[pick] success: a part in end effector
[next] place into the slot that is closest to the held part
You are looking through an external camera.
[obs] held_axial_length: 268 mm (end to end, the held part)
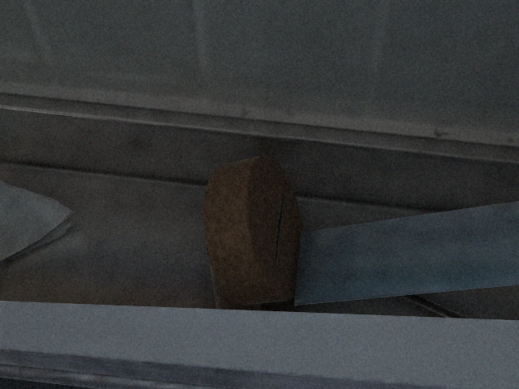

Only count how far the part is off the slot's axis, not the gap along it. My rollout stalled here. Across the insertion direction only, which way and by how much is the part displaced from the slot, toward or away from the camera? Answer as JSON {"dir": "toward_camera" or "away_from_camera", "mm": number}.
{"dir": "away_from_camera", "mm": 18.5}
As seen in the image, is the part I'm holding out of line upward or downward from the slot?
downward
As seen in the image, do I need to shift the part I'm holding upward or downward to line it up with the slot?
upward
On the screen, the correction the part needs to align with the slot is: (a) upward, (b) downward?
(a) upward
